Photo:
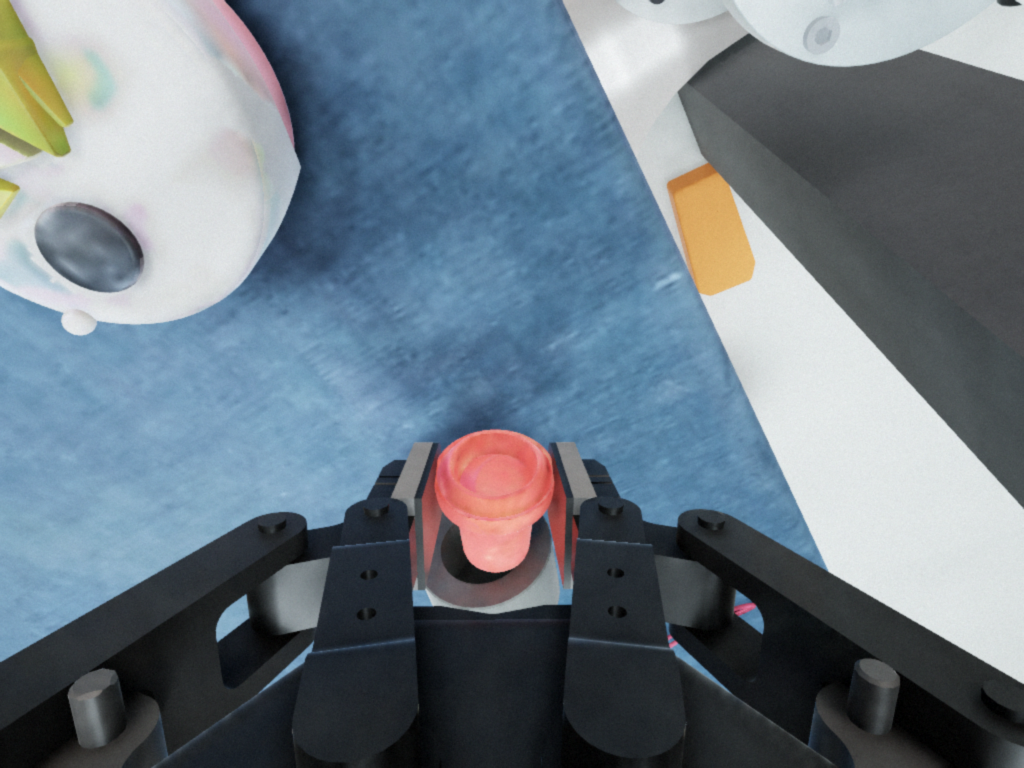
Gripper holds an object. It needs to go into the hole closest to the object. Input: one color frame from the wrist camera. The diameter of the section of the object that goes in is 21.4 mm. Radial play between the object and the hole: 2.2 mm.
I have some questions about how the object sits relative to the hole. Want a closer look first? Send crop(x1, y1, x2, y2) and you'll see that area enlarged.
crop(390, 410, 660, 680)
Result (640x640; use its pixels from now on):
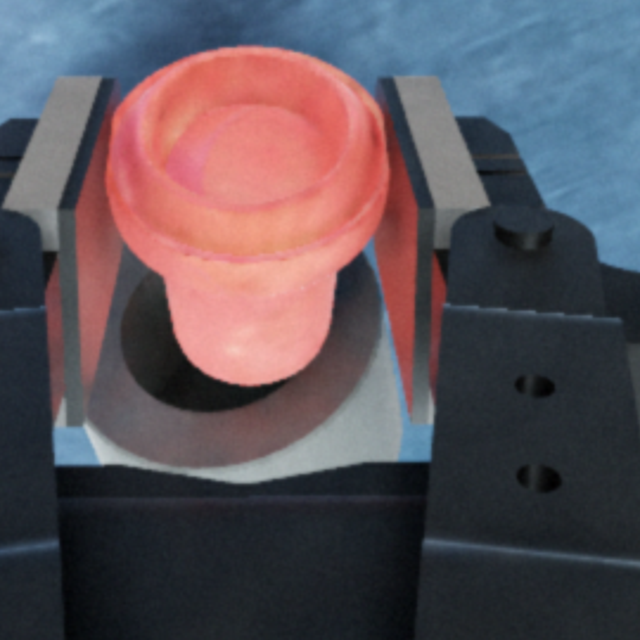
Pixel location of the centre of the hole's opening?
[220, 319]
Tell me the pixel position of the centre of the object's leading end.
[251, 324]
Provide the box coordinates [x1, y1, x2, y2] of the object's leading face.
[175, 261, 328, 392]
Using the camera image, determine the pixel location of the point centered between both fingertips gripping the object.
[248, 177]
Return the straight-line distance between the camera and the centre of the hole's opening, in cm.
17.8 cm
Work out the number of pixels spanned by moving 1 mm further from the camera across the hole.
6.6
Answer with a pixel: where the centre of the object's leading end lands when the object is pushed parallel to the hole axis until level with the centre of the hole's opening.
[256, 339]
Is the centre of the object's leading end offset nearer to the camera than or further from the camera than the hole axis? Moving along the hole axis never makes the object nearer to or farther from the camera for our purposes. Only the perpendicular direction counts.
nearer
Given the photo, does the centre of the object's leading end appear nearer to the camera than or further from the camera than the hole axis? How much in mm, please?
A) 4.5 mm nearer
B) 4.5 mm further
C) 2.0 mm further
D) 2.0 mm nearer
A
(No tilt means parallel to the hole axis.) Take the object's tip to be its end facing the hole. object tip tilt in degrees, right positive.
-8
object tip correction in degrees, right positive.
8
